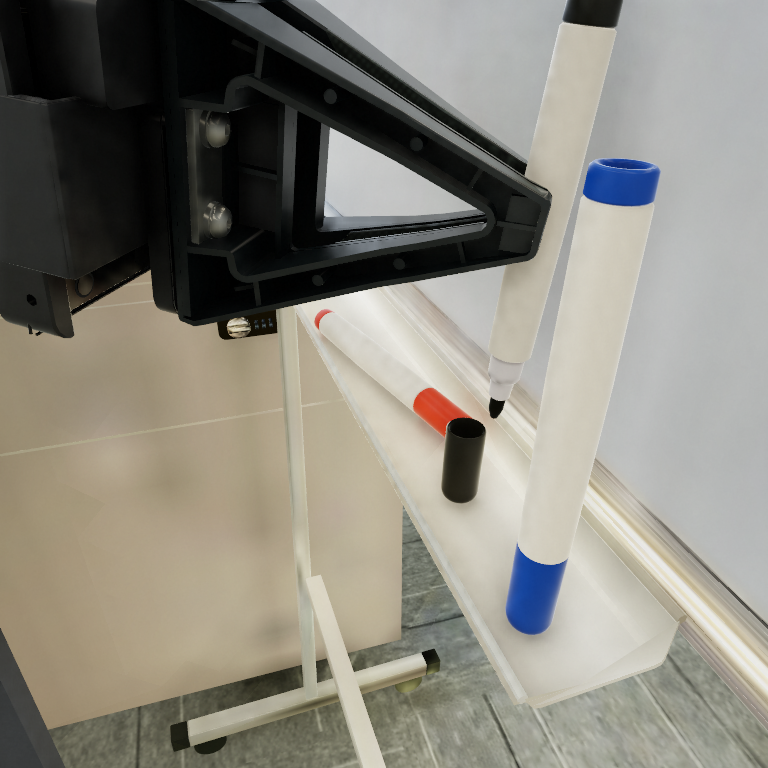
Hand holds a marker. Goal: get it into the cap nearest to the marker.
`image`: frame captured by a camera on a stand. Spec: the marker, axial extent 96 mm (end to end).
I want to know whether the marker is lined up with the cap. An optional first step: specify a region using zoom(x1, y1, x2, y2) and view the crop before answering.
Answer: zoom(400, 300, 590, 490)
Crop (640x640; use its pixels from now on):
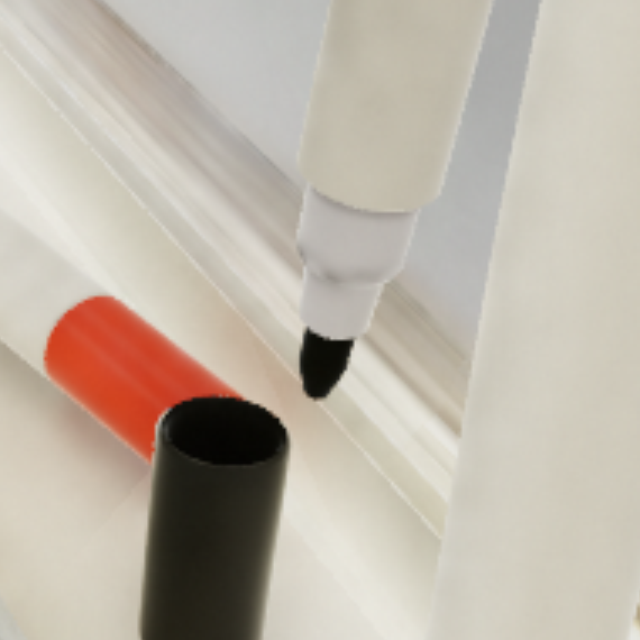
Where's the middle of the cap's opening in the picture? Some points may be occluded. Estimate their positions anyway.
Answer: (223, 431)
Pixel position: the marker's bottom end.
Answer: (314, 397)
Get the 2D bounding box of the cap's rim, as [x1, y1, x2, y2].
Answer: [167, 399, 280, 464]
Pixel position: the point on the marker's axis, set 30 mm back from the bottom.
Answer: (397, 57)
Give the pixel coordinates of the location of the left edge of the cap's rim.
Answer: (166, 425)
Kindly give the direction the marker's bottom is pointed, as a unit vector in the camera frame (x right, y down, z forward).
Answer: [-0.10, 0.84, 0.54]
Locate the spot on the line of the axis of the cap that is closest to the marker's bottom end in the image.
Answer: (226, 404)
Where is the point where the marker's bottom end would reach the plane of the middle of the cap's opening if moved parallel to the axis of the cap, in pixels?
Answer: (311, 424)
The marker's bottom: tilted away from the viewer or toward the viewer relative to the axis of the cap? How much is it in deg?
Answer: away, 1°
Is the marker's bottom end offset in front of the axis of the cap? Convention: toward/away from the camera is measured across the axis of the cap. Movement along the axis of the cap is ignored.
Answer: no
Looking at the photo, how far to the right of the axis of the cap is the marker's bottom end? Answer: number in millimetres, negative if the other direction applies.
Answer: +7
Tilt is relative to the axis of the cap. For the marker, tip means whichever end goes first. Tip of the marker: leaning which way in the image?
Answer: Left
